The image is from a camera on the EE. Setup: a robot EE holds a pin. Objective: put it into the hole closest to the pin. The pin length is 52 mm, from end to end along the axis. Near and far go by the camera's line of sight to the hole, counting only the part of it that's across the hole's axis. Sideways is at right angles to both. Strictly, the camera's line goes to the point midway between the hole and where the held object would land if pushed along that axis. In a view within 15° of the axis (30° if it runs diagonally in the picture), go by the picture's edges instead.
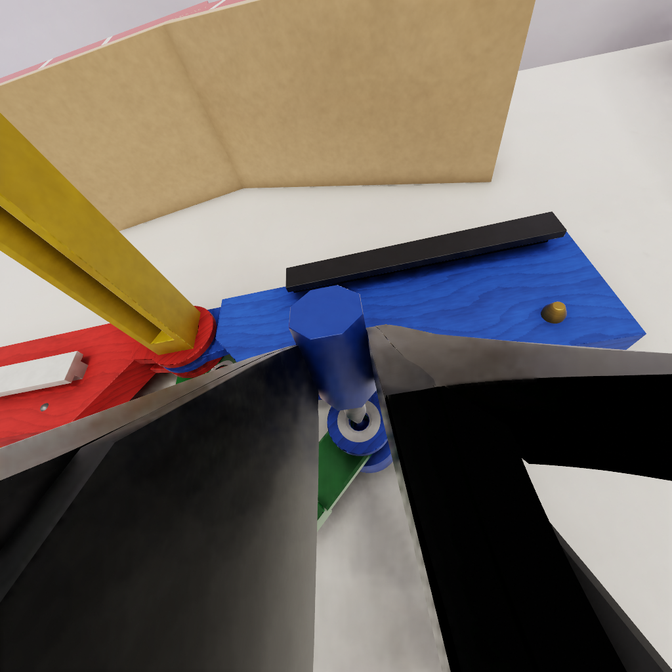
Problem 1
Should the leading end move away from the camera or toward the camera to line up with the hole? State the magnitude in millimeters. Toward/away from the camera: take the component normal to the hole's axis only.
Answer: 2.3 mm away
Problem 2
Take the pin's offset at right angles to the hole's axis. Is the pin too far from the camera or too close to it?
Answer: Too close to the camera, by 2.3 mm.
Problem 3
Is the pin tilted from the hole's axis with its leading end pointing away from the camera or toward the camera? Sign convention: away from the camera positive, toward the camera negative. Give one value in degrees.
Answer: -9
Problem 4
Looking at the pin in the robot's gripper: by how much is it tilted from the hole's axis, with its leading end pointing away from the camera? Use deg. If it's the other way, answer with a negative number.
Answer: -9
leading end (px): (358, 420)
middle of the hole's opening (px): (358, 419)
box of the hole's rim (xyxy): [347, 408, 370, 431]
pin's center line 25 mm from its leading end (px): (346, 380)
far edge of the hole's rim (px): (353, 409)
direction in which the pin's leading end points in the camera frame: [0.19, 0.66, 0.72]
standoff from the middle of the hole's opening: 6.8 mm
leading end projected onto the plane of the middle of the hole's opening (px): (361, 425)
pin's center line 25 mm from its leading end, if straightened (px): (345, 394)
